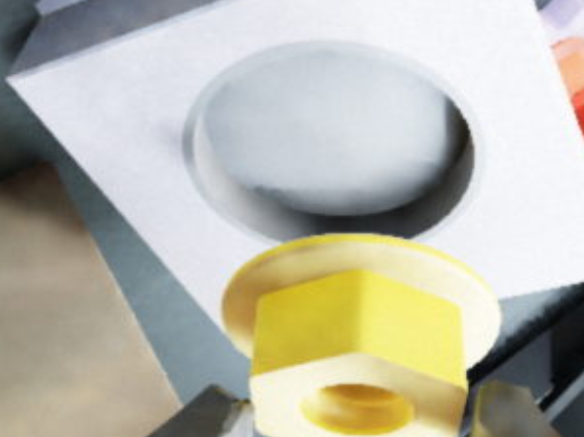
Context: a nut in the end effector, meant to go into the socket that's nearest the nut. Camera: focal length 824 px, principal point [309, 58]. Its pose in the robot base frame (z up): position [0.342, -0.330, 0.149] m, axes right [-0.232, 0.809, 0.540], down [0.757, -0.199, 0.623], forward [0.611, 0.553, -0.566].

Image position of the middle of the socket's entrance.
[332, 161]

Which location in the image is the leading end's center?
[359, 312]

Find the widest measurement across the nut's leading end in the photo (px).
278 px

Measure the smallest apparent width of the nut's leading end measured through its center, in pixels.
149 px

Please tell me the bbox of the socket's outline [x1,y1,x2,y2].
[193, 50, 474, 252]

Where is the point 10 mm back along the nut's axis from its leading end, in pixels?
[357, 389]

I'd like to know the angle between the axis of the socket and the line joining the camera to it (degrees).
45 deg

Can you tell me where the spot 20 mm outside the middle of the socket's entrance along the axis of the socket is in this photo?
[323, 275]

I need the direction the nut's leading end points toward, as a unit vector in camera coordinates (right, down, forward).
[0.07, -0.67, 0.74]

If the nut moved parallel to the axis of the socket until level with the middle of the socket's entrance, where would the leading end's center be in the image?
[363, 183]

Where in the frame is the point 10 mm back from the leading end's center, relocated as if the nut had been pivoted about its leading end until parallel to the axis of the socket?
[356, 386]

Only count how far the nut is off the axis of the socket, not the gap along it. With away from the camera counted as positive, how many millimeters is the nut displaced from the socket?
4 mm

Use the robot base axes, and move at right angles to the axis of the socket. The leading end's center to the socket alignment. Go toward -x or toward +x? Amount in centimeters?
-x, 0.3 cm

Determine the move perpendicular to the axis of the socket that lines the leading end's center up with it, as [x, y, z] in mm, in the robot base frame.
[-2.9, -4.3, -3.4]

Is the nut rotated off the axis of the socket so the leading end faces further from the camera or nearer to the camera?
Nearer

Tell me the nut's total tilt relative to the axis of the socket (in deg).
4 deg
